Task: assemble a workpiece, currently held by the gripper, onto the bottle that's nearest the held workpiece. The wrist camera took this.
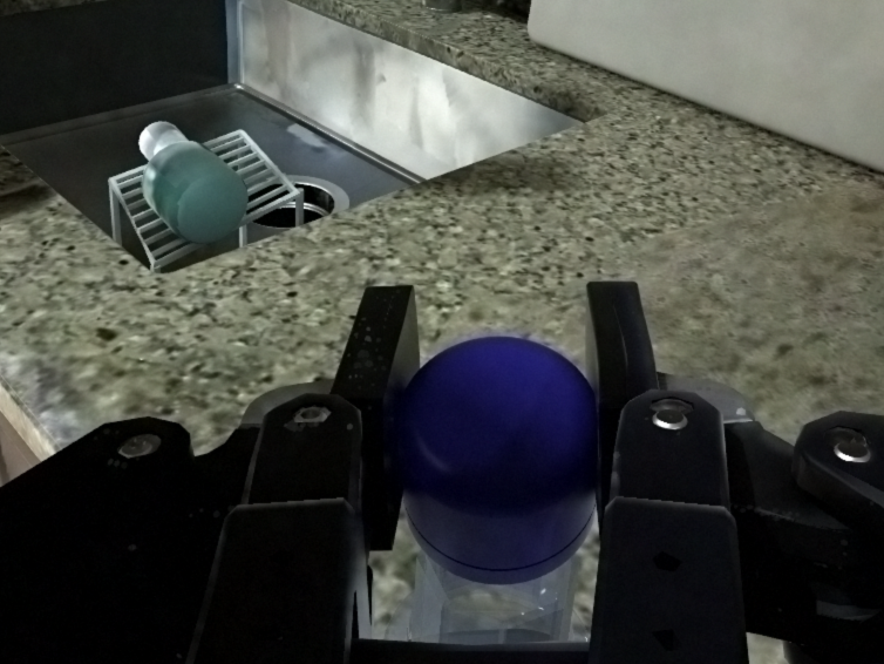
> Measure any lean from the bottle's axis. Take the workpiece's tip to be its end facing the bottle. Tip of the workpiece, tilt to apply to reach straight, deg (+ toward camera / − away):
14°
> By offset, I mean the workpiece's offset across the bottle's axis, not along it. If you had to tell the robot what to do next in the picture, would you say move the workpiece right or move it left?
I'd say move it right.
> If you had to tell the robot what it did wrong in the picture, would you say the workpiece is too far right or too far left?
I'd say it's too far left.
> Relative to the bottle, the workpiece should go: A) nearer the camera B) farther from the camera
A
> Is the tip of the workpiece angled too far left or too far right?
Too far right
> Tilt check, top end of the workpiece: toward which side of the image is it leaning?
Left
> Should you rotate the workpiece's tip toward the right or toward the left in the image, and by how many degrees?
Toward the left, 4°
